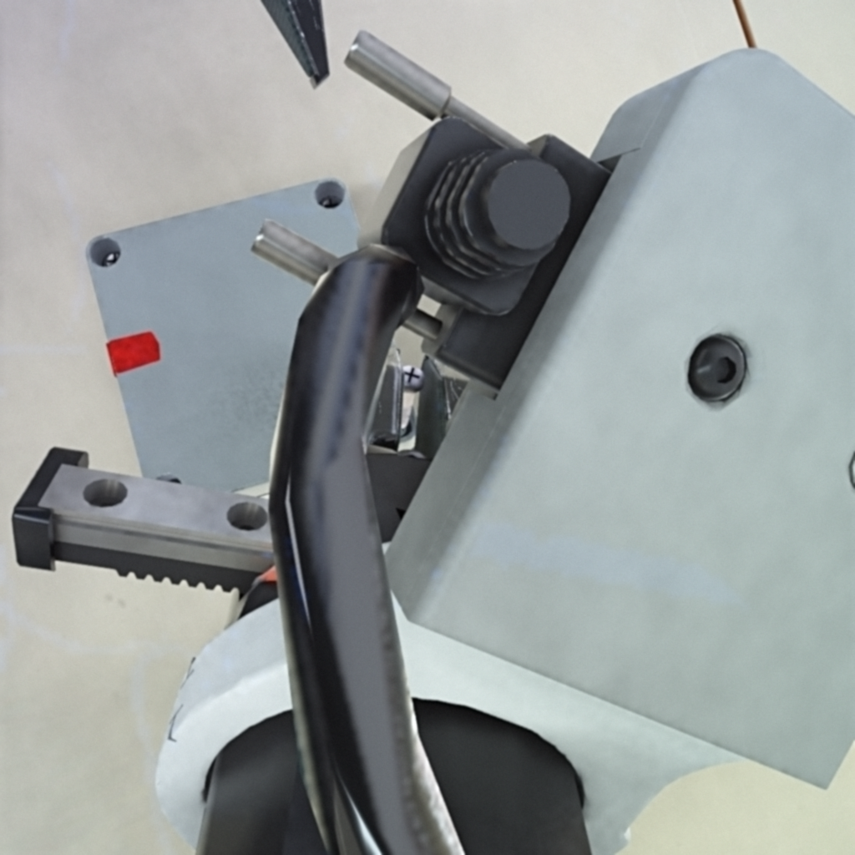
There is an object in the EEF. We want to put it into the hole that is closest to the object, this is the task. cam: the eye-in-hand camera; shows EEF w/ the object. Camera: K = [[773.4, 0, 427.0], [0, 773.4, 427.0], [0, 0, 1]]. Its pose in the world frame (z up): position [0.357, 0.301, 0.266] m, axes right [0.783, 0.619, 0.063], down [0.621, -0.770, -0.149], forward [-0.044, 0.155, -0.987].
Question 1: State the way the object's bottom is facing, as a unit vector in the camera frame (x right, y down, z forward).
[-0.15, 0.48, 0.87]
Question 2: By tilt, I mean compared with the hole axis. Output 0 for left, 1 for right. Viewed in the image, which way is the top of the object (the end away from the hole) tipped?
1
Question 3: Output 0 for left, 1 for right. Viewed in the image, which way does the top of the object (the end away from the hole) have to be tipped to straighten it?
0
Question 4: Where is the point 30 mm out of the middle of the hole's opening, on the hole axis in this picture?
(402, 402)
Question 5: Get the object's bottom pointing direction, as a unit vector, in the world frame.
[0.14, -0.32, -0.94]
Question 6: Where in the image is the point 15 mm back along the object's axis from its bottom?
(406, 394)
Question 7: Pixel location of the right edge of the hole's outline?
(414, 423)
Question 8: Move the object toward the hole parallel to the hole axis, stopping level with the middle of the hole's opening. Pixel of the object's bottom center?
(399, 424)
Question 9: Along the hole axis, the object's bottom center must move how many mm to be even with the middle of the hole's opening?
Can't tell exactly when looking along the axis: roughly 0 to 10 mm. A look from the side would help.
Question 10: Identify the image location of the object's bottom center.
(399, 423)
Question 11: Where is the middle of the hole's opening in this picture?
(398, 422)
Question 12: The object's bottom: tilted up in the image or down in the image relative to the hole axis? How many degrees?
20.0° down
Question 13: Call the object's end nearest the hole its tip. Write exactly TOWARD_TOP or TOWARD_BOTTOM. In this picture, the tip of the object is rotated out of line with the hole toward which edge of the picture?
TOWARD_BOTTOM
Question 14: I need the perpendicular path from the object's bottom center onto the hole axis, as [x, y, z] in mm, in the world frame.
[-0.4, 0.3, 0.0]
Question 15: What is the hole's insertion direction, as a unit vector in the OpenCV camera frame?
[-0.06, 0.15, 0.99]
